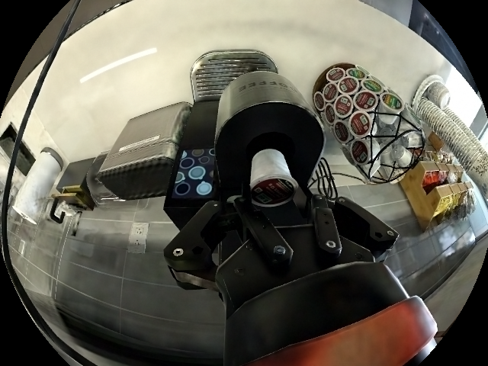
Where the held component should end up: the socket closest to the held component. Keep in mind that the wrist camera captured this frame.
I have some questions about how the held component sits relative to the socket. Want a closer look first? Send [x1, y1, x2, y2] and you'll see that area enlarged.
[200, 110, 310, 220]
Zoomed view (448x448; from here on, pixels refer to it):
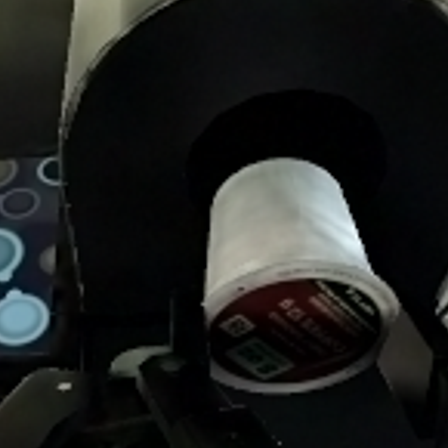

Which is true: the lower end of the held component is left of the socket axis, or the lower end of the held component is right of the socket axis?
Left

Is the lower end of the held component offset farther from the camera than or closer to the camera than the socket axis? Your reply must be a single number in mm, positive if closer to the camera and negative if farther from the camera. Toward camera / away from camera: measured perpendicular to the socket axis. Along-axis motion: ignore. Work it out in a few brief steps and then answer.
Leading end at [276, 204], socket at [287, 171]
Gap along the axis ≈ 2.7 mm
Pushed straight in, it lands at [275, 198]
Its miss has a component of 23.0 px farther from the camera
Scale that way ≈ 2.57 px/mm
Offset = 23.0 / 2.57 = 8.9 mm
So: -8.9

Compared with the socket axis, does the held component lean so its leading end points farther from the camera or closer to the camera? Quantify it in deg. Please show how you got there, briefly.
If it were straight, the held component would be seen about 47° from end-on
It's seen about 43° from end-on
Its back end leans 47 - 43 = 4° closer to the camera, so its leading end points farther from the camera
So: Farther, 4 degrees
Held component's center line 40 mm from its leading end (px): [292, 319]
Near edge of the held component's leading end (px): [265, 155]
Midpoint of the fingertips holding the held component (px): [289, 319]
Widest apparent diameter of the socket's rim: 206 px
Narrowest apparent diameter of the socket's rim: 148 px
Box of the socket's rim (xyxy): [184, 89, 387, 240]
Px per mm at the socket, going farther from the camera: 2.7
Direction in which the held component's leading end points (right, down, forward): [0.00, -0.77, 0.64]
